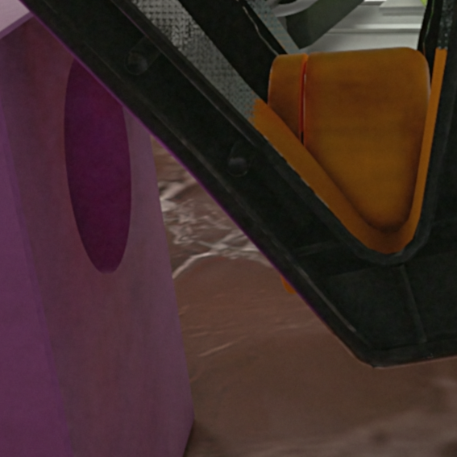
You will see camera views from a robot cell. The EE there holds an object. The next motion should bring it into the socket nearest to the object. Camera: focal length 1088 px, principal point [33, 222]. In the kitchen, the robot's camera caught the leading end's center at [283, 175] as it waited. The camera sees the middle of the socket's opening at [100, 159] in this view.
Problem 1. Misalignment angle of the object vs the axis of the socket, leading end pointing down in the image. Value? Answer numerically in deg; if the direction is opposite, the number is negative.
-1
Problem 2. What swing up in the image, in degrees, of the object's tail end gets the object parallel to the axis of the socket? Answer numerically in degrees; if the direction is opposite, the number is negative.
1
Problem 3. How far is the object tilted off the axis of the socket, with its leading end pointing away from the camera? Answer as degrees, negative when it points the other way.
0
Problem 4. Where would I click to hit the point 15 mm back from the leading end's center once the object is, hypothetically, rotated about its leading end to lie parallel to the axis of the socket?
[407, 164]
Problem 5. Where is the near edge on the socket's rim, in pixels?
[65, 161]
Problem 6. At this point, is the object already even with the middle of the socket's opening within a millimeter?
no
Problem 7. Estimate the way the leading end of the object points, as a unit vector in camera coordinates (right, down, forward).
[-0.94, 0.04, 0.34]
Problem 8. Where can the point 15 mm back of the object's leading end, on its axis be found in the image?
[407, 167]
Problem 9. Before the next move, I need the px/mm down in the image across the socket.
7.3
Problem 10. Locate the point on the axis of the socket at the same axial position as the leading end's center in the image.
[283, 142]
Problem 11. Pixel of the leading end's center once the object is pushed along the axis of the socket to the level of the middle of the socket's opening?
[98, 190]
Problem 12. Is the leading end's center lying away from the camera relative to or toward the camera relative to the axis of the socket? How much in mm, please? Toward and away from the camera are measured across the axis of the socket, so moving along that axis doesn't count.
toward, 2.3 mm
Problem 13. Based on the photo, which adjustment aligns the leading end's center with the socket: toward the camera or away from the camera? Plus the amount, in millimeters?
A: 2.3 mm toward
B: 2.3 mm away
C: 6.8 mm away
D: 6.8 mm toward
B
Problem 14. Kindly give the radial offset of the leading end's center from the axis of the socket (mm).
4.7 mm
